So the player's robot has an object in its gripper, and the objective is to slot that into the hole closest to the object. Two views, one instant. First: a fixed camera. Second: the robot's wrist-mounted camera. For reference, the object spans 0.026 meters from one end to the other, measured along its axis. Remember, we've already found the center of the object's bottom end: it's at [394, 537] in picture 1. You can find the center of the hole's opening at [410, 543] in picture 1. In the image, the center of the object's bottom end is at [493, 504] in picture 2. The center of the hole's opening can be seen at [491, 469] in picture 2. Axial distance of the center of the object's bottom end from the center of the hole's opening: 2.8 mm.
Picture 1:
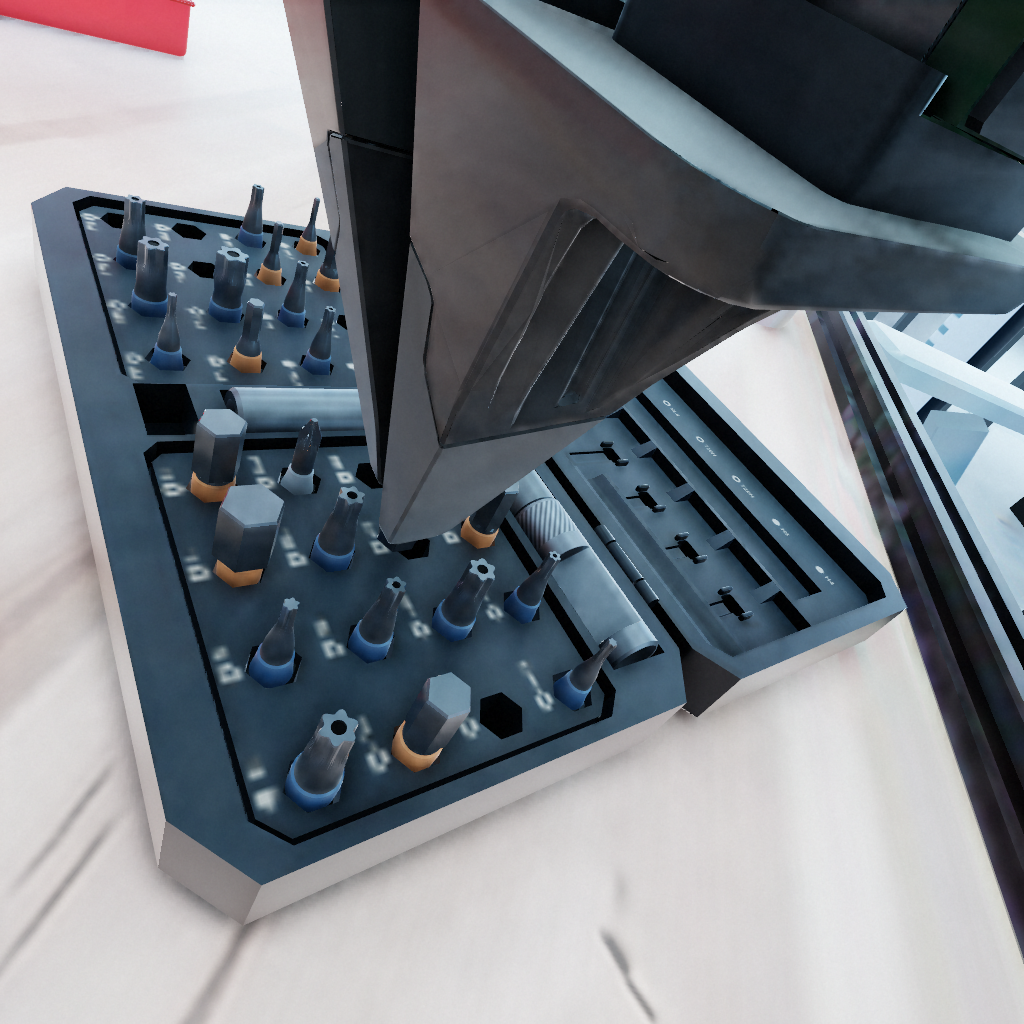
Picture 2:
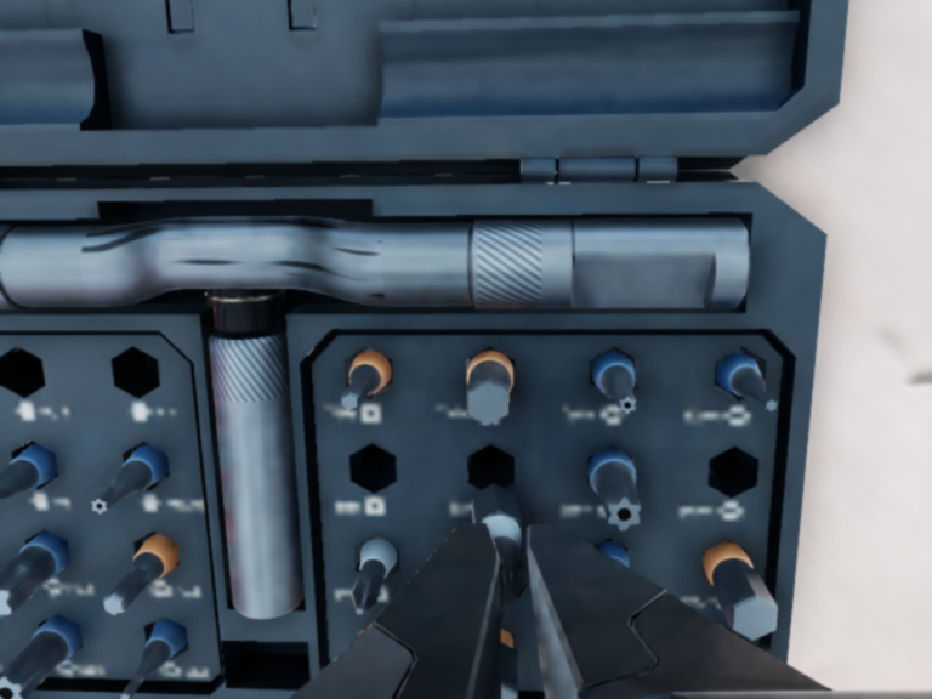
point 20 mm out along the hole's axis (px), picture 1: [446, 464]
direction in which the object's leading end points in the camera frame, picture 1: [-0.43, 0.60, 0.67]
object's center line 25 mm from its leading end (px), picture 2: [509, 596]
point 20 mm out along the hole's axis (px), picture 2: [486, 530]
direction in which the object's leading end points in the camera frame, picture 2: [-0.04, -0.24, 0.97]
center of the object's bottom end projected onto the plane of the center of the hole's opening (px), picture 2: [493, 496]
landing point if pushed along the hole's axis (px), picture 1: [390, 548]

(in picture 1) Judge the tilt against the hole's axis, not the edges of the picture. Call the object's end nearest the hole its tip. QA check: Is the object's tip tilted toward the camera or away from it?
The tip is tilted 5° away from the camera.

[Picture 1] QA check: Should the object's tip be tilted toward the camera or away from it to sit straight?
The tip should be tilted 5° toward the camera.

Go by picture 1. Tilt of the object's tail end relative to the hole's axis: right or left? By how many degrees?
right, 3°

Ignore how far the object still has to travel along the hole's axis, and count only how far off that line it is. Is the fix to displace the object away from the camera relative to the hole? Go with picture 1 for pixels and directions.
Yes

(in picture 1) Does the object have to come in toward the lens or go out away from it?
out

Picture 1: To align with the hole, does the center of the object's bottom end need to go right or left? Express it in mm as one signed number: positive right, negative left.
3

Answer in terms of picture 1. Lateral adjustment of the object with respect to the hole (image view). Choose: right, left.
Right

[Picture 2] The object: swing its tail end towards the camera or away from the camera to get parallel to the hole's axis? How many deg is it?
0°
